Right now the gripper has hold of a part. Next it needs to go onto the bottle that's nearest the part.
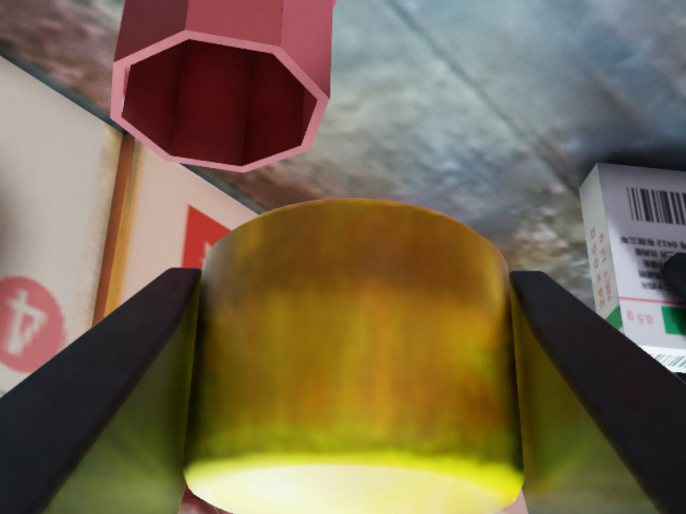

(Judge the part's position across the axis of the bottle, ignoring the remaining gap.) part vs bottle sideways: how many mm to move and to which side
18 mm, left
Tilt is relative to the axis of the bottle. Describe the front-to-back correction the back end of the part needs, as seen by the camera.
Leaning toward the camera
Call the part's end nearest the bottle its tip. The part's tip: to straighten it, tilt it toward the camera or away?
Away, by 3°.
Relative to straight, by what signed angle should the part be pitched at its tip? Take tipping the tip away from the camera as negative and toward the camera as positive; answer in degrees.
-3°
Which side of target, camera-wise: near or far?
Near.
